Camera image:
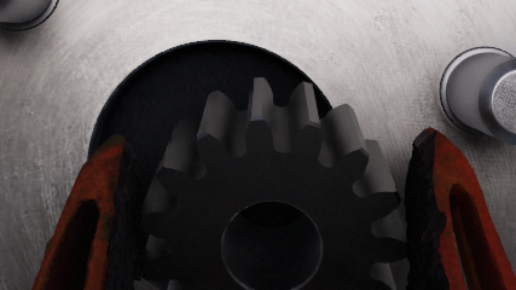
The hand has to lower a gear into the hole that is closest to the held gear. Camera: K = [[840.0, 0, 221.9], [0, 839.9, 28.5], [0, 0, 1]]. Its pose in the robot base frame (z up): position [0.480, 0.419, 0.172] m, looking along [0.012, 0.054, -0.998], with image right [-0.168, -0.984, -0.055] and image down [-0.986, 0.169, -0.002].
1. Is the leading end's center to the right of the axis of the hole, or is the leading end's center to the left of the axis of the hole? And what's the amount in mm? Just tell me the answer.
right, 10.6 mm
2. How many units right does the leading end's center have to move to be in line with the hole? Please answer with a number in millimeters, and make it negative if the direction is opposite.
-10.6
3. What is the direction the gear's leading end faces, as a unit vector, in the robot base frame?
[0.18, -0.03, -0.98]
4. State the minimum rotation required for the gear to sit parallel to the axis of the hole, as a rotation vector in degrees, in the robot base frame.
[2, 11, 0]
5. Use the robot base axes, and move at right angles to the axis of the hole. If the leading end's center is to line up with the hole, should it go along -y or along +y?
+y
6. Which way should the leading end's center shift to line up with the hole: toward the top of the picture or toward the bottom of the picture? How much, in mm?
up, 1.7 mm
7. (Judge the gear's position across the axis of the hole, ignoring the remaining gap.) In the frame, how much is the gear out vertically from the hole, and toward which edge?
1.7 mm, toward the bottom edge
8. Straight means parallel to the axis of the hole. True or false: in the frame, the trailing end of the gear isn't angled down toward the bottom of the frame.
False
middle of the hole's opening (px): (217, 171)
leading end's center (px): (271, 188)
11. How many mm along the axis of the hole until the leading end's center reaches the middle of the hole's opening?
Hard to tell when looking along the axis: roughly 0 to 10 mm. A side view would help.
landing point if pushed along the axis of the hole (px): (271, 180)
